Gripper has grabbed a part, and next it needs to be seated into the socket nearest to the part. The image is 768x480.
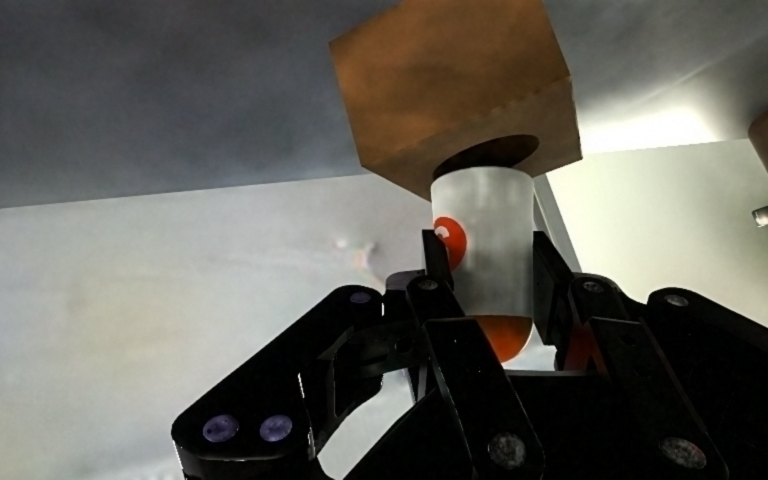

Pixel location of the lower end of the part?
(481, 185)
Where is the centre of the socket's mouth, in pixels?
(485, 161)
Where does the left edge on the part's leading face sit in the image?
(431, 190)
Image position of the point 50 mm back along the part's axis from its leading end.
(486, 332)
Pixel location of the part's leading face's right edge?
(533, 180)
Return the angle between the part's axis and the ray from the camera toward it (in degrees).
69.3°
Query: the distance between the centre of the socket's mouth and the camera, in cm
16.5 cm
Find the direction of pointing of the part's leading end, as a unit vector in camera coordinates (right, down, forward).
[0.01, -0.97, 0.25]
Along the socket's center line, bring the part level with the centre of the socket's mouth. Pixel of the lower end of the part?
(476, 172)
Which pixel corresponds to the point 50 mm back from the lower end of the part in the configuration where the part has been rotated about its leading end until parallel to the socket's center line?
(526, 327)
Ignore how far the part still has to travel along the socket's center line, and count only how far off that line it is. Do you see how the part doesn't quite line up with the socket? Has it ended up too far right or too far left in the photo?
It's ended up too far left.
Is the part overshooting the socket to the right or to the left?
left
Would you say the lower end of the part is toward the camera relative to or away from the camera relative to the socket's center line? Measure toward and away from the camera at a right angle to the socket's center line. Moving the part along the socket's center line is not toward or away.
away
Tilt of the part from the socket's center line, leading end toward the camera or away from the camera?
away
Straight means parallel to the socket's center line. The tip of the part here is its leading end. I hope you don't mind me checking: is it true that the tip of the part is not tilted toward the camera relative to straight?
Yes
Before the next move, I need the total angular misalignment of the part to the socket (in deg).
15.6°
